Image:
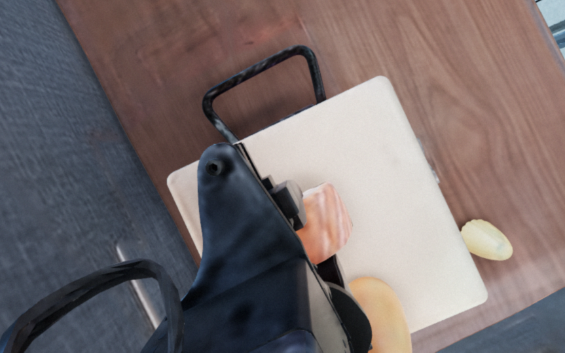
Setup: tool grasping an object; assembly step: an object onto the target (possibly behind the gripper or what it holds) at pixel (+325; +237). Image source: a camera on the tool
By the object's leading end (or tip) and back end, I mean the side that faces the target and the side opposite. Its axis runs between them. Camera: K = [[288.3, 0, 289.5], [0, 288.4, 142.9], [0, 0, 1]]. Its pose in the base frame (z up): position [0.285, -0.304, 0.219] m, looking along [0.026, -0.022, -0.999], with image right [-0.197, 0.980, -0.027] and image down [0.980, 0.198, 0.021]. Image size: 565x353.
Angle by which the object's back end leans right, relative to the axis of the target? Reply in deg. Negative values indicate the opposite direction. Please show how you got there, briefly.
Leading end at [301, 223]
20 mm back along its center line: [301, 236]
If it were straight, that would be at [301, 236]
The difference has a component of 0.5 px left
At about 2.15 px/mm, that's 0.5 / 2.15 = 0.2 mm
Its back end leans asin(0.2 / 20) = 1° that way, so its leading end points right
So: -1
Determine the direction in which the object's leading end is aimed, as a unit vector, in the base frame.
[0.00, 0.01, -1.00]
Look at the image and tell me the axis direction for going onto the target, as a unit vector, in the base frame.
[0.00, 0.00, -1.00]
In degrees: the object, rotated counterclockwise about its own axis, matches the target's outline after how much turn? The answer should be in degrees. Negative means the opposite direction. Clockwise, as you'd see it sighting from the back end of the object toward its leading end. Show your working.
Across its leading end, its midline runs from [259, 244] to [343, 201]
Matched to the target, that would run from [258, 242] to [344, 203]
So it's rolled about 3° counterclockwise
So: -3
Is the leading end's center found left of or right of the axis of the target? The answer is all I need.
left
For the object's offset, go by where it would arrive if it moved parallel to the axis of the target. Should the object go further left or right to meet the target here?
right
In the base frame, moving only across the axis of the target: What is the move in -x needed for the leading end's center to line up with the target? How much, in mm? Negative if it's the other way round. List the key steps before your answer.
Move right ≈ 11.8 mm, along [-0.36, 0.93, 0.00]
Move away from the camera ≈ 14.9 mm, along [0.93, 0.36, 0.00]
x: 11.8 × -0.36 + 14.9 × 0.93 = 9.6 mm
So: -9.6
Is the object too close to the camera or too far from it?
Too close
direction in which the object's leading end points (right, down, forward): [0.04, -0.02, 1.00]
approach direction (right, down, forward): [0.03, -0.02, 1.00]
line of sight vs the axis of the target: 20 degrees
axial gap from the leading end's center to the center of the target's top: 14.4 mm
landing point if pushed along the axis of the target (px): [301, 215]
